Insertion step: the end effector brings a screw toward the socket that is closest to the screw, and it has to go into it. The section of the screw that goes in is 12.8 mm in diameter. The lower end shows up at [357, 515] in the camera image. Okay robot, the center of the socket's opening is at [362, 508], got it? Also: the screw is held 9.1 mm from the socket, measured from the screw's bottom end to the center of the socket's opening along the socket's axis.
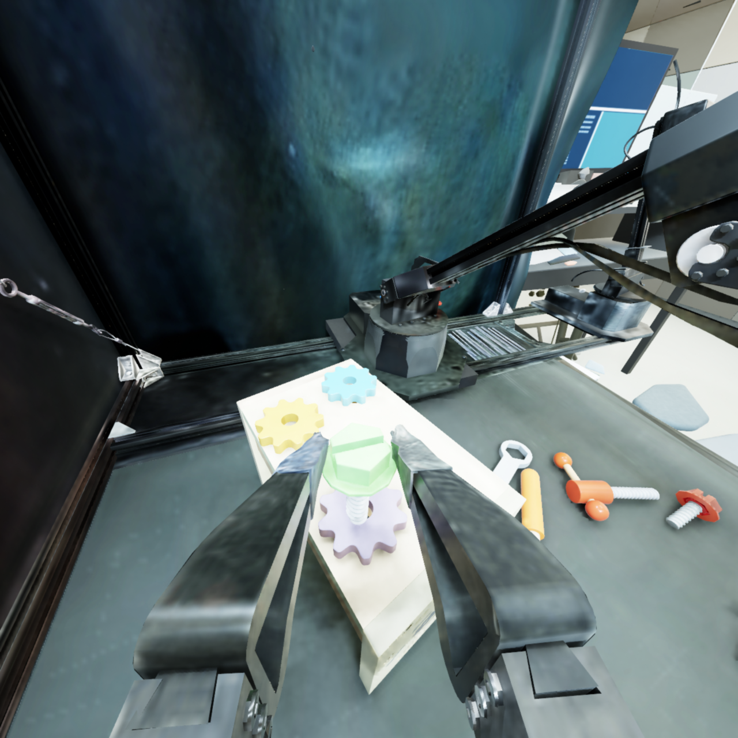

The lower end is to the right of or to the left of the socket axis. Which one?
left
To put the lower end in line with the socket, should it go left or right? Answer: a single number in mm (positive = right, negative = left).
2.4
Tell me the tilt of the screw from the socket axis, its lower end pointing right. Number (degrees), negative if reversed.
-1
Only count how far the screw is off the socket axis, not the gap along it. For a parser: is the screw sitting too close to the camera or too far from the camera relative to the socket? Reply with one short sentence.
It is too close to the camera.
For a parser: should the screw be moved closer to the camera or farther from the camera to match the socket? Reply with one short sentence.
It should be moved farther from the camera.
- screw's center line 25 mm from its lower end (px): [359, 489]
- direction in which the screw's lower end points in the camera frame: [-0.05, 0.81, 0.58]
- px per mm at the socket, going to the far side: 1.6
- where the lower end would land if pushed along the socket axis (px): [357, 523]
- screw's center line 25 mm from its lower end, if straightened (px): [358, 489]
